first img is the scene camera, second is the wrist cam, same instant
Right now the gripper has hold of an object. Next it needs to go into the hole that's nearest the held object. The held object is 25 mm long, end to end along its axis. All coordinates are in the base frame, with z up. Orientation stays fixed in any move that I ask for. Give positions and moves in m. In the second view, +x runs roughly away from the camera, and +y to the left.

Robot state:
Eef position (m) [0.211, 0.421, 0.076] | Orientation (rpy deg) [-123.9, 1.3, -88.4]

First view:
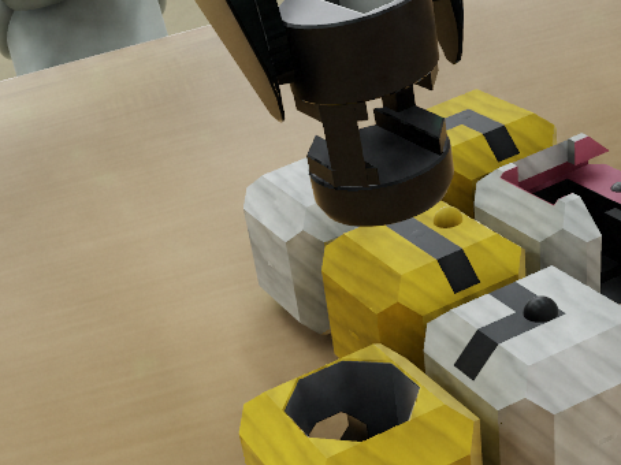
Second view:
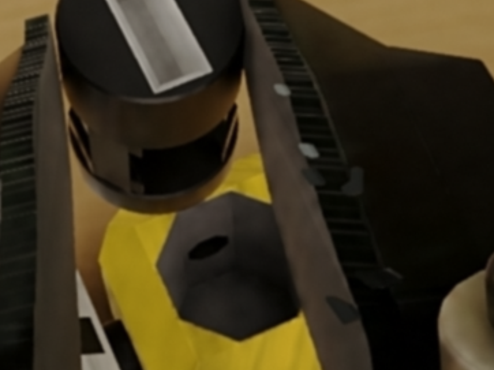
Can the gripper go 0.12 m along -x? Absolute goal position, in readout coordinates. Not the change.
[0.091, 0.421, 0.076]

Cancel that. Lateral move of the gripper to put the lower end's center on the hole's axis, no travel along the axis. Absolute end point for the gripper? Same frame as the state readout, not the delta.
[0.210, 0.413, 0.076]
